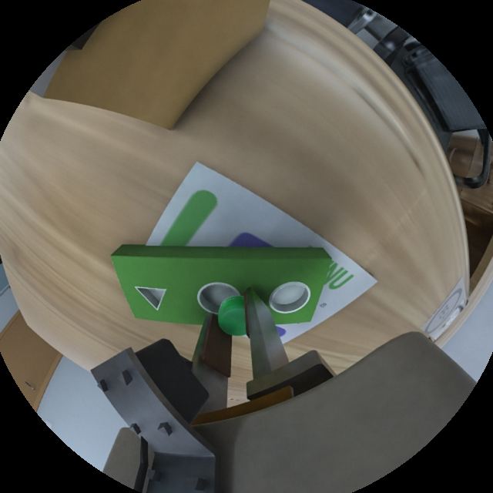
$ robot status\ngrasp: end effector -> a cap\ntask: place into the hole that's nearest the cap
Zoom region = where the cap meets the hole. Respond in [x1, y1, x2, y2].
[150, 250, 270, 370]
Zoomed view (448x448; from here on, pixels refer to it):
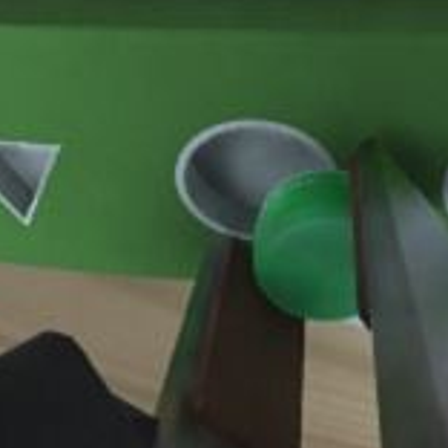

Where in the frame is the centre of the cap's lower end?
(326,226)

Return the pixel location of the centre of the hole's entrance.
(257,185)

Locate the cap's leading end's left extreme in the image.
(258,223)

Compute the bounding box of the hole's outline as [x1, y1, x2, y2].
[184, 127, 331, 235]

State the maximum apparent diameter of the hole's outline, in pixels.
148

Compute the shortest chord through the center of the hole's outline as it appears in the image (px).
106

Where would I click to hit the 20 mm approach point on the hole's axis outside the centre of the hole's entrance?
(250,257)

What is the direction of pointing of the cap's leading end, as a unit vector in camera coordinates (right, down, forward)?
[-0.06, -0.28, 0.96]

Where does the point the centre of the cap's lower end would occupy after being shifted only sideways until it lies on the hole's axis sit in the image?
(256,196)

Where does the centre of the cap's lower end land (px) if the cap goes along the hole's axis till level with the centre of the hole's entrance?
(326,215)

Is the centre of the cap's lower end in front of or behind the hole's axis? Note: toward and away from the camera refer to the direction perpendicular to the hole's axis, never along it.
behind

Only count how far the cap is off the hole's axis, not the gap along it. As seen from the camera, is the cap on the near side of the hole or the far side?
far

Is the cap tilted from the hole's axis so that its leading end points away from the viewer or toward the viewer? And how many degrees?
10.1 degrees away

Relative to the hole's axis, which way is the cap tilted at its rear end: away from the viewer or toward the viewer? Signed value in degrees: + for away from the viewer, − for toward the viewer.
-10.1
